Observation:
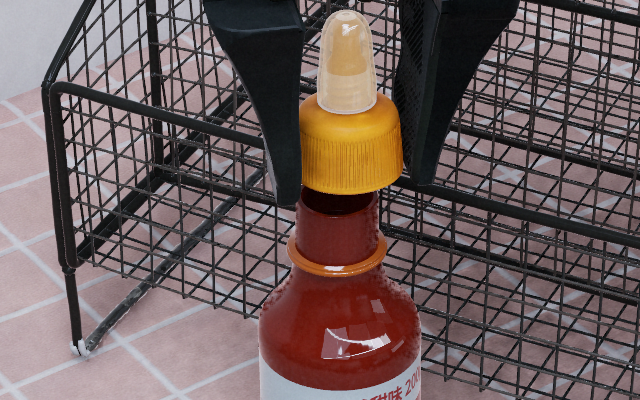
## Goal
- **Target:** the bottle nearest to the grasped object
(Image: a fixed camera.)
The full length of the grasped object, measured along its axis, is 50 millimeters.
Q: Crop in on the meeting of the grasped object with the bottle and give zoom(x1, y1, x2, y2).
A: zoom(140, 0, 500, 360)
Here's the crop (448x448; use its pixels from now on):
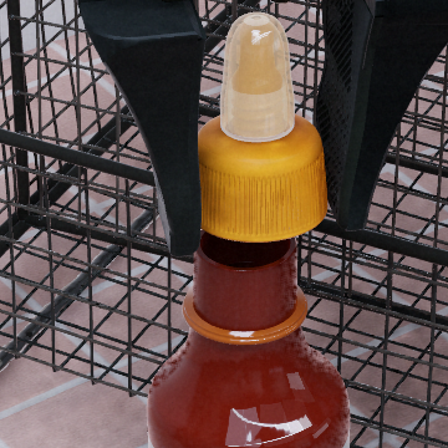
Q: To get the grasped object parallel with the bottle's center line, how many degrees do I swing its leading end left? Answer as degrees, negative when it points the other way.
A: 1
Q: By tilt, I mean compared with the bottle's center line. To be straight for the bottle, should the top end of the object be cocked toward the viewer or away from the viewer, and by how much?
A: Toward the viewer, 5°
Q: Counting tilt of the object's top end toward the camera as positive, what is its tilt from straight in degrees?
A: -5°
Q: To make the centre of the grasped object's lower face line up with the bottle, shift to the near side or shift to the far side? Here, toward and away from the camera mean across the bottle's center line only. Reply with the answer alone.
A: far side
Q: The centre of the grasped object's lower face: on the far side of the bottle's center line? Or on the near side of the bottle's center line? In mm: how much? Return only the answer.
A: near side, 5.0 mm
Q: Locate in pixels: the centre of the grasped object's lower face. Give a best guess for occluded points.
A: [258, 210]
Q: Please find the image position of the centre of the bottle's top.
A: [245, 242]
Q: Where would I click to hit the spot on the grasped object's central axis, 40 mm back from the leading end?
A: [254, 54]
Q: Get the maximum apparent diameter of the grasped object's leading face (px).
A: 139 px
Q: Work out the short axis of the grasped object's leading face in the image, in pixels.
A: 65 px
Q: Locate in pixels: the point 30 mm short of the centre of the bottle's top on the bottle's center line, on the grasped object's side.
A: [244, 134]
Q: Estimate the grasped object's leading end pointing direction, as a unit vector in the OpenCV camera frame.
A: [0.03, 0.88, 0.48]
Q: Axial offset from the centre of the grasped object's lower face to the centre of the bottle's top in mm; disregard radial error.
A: 12.3 mm
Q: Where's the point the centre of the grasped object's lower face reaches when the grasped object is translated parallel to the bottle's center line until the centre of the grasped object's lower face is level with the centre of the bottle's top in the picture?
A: [258, 254]
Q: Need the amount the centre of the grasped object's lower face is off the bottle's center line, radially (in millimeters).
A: 5.9 mm
